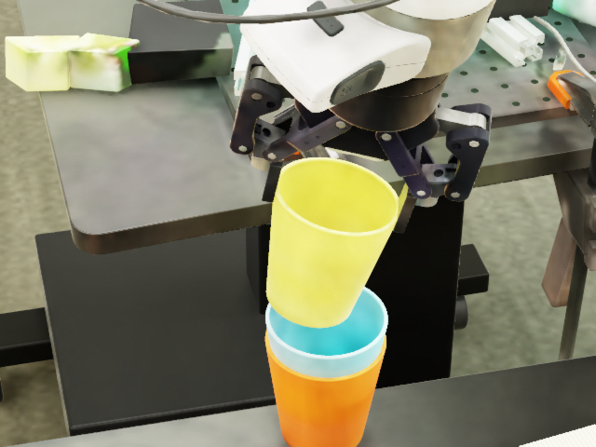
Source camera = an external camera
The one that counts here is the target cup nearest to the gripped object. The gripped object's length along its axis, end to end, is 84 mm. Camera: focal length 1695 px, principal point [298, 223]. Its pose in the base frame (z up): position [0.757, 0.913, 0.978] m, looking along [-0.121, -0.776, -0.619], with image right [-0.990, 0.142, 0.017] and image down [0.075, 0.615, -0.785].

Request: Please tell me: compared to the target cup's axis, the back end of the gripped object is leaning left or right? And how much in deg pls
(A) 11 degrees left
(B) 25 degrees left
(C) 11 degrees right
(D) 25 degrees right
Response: C
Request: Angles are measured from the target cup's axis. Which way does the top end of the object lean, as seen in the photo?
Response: Right
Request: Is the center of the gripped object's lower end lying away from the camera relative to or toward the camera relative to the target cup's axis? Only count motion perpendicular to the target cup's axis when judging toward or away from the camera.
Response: Toward
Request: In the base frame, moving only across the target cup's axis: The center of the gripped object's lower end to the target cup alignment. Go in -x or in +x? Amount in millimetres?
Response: -x, 12 mm
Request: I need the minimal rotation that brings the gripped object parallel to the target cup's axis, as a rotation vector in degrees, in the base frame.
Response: [-1, 11, 0]
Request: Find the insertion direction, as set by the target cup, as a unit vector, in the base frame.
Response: [0.00, 0.00, -1.00]
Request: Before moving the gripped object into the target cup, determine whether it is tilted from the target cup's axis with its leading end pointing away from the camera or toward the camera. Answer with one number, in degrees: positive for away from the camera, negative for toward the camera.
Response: -3
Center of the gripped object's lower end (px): [308, 300]
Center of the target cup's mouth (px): [326, 316]
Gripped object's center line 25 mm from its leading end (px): [317, 270]
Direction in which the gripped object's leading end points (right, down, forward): [-0.21, 0.79, 0.57]
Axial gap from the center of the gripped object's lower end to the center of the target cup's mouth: 15 mm
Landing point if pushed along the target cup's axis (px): [308, 317]
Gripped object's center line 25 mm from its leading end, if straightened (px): [309, 270]
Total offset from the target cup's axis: 12 mm
